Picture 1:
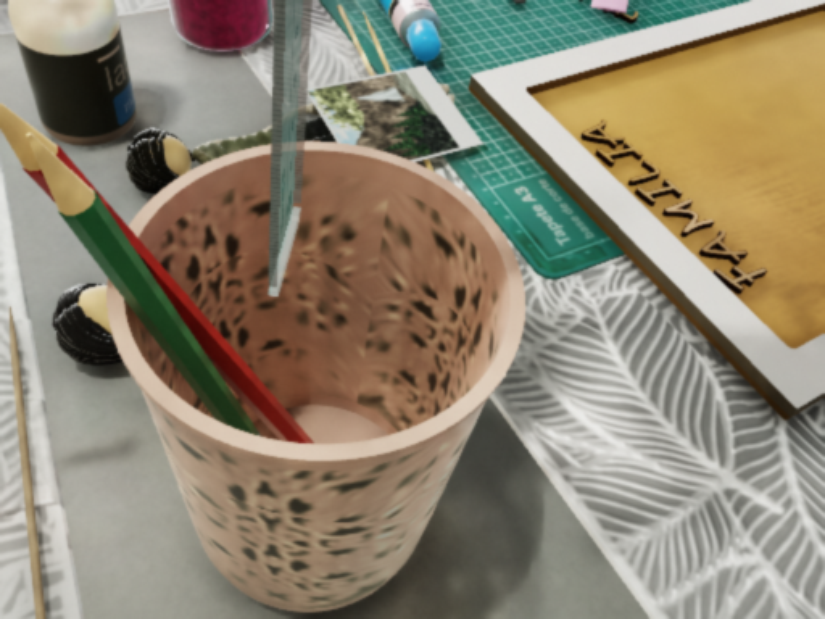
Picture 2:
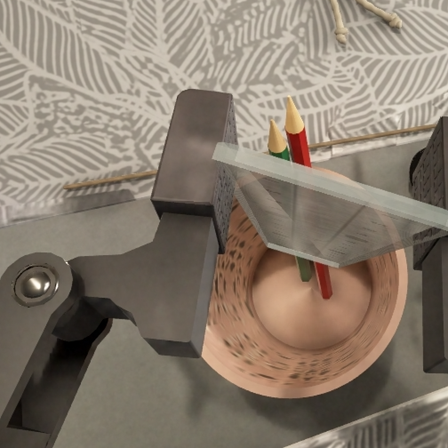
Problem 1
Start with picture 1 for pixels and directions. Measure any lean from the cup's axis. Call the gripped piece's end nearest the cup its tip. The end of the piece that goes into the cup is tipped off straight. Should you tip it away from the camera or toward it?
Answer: away
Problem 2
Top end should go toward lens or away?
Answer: toward
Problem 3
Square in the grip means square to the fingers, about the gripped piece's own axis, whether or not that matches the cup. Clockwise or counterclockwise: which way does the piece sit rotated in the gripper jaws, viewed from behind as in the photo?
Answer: Clockwise
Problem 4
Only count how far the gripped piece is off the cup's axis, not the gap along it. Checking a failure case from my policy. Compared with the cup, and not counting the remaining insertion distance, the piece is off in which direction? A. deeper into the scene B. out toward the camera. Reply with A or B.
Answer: A
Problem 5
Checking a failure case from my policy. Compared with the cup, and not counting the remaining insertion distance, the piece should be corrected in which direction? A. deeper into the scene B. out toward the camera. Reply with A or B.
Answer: B
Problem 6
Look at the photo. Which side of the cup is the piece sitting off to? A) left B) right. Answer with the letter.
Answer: A
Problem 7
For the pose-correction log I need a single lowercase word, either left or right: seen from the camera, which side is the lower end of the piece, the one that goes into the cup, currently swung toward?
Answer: left
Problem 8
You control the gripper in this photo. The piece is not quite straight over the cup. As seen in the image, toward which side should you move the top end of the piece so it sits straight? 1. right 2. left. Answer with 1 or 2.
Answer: 2
